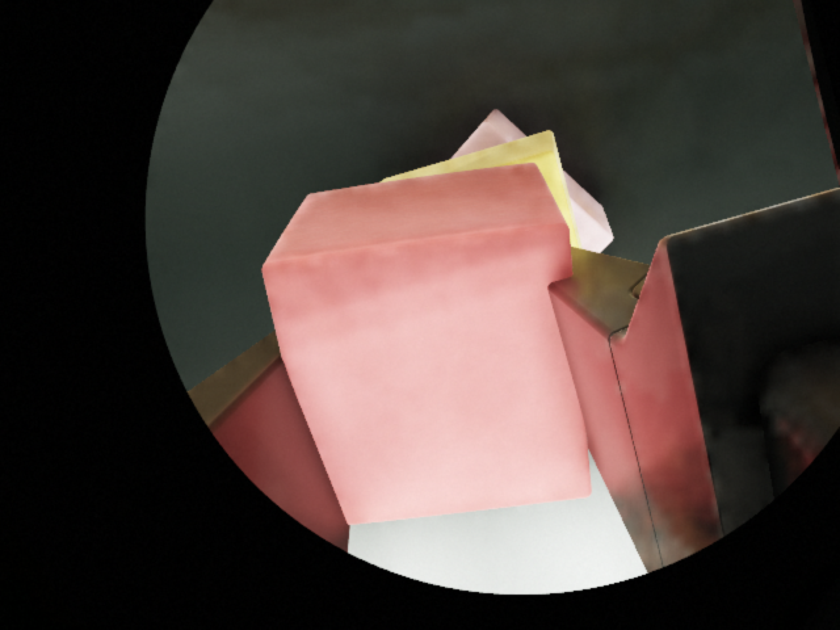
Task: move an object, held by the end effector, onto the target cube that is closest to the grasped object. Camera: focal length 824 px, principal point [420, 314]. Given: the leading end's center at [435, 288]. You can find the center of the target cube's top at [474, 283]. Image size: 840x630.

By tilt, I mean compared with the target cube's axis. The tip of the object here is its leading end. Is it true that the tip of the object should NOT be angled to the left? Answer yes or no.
yes
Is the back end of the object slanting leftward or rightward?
It slants rightward.
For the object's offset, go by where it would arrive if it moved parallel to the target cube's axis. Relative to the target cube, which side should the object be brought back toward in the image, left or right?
Right
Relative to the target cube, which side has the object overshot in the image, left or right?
Left
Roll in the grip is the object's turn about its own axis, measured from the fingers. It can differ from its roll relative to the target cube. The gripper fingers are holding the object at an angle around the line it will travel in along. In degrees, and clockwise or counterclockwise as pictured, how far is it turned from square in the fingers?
9 degrees, clockwise
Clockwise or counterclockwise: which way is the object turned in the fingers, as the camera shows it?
clockwise
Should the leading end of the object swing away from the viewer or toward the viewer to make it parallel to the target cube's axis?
away
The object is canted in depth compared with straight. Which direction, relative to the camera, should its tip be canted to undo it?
Away from the camera
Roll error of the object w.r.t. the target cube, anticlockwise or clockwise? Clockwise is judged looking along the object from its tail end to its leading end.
clockwise
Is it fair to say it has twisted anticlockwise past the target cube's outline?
No
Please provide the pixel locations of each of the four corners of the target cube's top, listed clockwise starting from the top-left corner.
[340, 210], [554, 148], [608, 357], [404, 403]
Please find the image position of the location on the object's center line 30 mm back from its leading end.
[434, 371]
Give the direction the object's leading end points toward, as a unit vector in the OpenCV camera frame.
[0.02, -0.38, 0.93]
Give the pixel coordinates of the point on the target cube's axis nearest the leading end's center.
[472, 290]
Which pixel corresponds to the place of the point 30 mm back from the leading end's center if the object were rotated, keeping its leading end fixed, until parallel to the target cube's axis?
[405, 353]
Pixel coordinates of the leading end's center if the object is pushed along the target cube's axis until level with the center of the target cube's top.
[438, 281]
